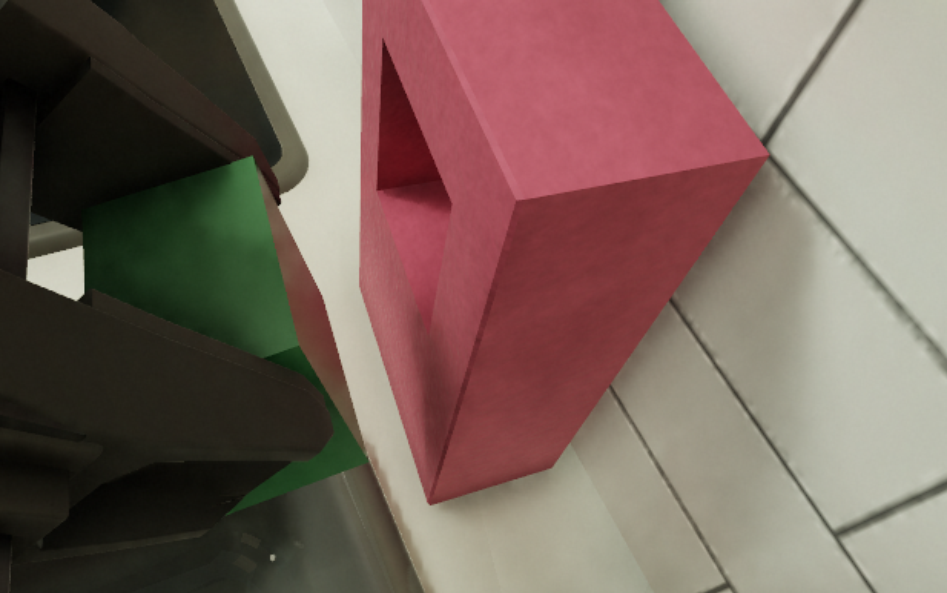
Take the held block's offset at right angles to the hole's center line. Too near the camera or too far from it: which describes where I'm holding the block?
Too near the camera.
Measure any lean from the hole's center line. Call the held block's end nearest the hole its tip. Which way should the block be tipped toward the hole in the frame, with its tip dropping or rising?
dropping
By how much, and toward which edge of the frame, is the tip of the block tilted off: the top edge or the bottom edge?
8° toward the top edge
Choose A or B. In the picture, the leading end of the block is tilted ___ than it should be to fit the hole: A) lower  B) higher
B
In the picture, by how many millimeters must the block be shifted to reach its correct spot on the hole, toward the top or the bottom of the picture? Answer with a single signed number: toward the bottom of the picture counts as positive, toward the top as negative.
-17 mm
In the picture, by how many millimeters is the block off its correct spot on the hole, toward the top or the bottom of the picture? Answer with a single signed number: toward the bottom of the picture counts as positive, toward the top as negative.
+17 mm
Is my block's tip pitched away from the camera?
No.
